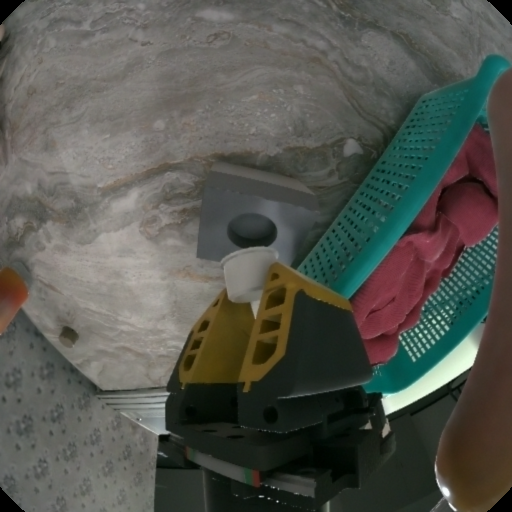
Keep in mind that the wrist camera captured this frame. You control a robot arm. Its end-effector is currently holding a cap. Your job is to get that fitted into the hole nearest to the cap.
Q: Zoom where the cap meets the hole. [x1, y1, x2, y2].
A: [160, 120, 360, 320]
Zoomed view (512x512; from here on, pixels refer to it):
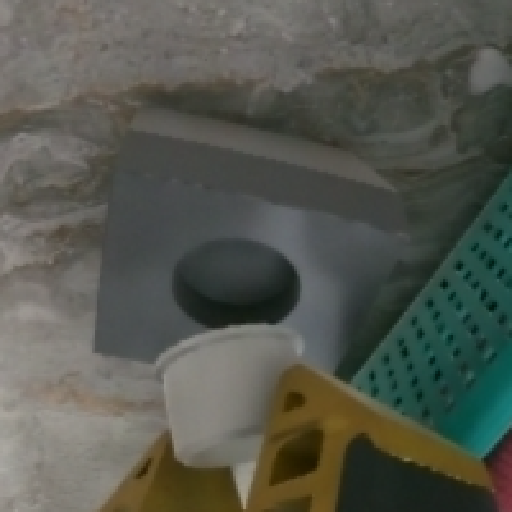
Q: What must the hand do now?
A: Swing the cap's rear end 15 degrees left and 19 degrees closer to the camera, pivoting on its leading end. Move the cap 17 mm farther from the camera. Then guide it straight in.
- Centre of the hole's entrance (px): (235, 289)
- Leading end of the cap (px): (228, 357)
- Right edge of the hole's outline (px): (300, 294)
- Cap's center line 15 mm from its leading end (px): (242, 423)
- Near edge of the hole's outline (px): (239, 238)
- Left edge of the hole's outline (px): (170, 284)
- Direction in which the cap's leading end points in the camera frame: [-0.20, -0.91, 0.36]
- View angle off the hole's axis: 43 degrees
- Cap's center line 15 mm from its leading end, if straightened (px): (224, 414)
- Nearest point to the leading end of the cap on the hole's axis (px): (227, 402)
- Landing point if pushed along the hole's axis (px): (237, 243)
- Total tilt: 24 degrees
